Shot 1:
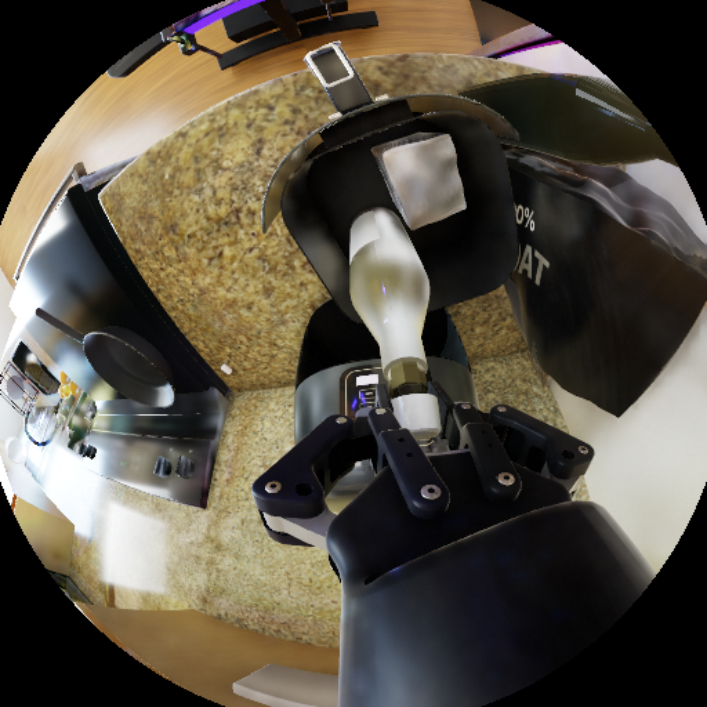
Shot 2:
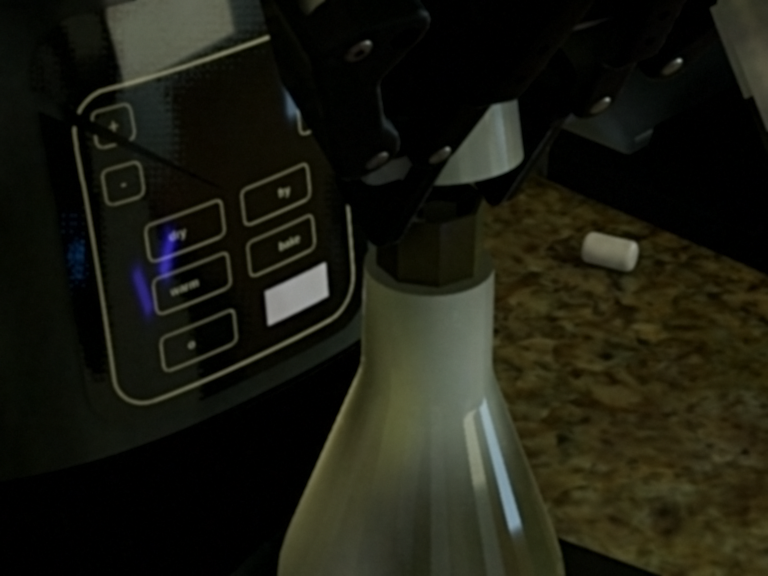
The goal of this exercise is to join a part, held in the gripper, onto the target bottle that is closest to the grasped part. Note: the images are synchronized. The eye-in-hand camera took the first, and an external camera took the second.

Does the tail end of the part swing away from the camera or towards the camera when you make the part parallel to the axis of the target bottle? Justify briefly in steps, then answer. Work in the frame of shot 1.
If it were straight, the part would be seen about 60° from end-on
It's seen about 71° from end-on
Its tail end leans 71 - 60 = 11° away from the camera, so its leading end points towards the camera
Final answer: Towards
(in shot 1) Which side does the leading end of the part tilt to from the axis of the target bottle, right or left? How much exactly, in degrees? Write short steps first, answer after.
Leading end at (411, 403)
10 mm back along its center line: (413, 419)
If it were straight, that would be at (414, 418)
The difference has a component of 0.5 px left
At about 1.75 px/mm, that's 0.5 / 1.75 = 0.3 mm
Its tail end leans asin(0.3 / 10) = 2° that way, so its leading end points right
Final answer: 2° right
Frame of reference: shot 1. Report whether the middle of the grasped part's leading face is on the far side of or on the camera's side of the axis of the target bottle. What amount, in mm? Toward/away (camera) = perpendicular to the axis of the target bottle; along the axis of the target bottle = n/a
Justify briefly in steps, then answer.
Shot 1: leading end at (411, 403), target bottle at (409, 392)
Shot 2: leading end at (455, 161), target bottle at (431, 198)
Let g be the gap along the axis, d the offset away from shot 1's camera, and s the offset to the right in shot 1
s ≈ 0.5 mm
In shot 1 it looks 6.5 mm out along the axis: 0.84 g + 0.54 d = 6.5
In shot 2 it looks 5.3 mm across the axis (right is positive): -0.77 d - 0.63 s = 5.3
Solving: g = 12.4 mm, d = -7.3 mm
Final answer: 7.3 mm to the camera's side
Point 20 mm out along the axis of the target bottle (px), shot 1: (413, 420)
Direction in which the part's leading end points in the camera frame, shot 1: [-0.03, -0.86, 0.51]
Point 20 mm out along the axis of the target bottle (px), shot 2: (433, 120)
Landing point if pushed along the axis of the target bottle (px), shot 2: (453, 209)
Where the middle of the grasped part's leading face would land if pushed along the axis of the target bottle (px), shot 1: (408, 386)
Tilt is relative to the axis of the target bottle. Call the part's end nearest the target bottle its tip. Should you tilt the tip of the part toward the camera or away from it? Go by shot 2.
away
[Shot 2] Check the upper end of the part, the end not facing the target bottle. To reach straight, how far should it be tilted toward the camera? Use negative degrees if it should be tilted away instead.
8°
